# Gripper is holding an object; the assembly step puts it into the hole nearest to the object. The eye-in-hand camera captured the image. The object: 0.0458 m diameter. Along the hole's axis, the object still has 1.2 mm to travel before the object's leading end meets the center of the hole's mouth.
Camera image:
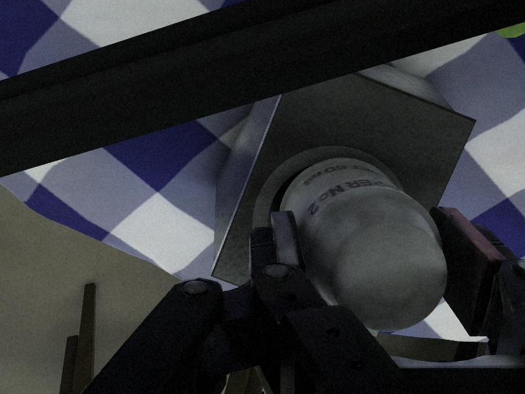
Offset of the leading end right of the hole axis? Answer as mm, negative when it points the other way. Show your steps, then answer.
Leading end at (340, 219), hole at (331, 224)
Gap along the axis ≈ 1.2 mm
Pushed straight in, it lands at (339, 218)
Its miss has a component of 8.5 px right
Scale that way ≈ 2.69 px/mm
Offset = 8.5 / 2.69 = 3.2 mm
=> +3.2
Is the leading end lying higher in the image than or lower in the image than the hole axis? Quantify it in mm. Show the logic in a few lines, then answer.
Leading end at (340, 219), hole at (331, 224)
Gap along the axis ≈ 1.2 mm
Pushed straight in, it lands at (339, 218)
Its miss has a component of 6.1 px up in the image
Scale that way ≈ 2.62 px/mm
Offset = 6.1 / 2.62 = 2.3 mm
=> Higher, 2.3 mm
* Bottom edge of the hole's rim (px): (329, 285)
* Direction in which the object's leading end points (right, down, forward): [0.02, -0.17, 0.99]
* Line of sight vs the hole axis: 15°
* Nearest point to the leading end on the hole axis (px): (331, 225)
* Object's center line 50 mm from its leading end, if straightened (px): (371, 255)
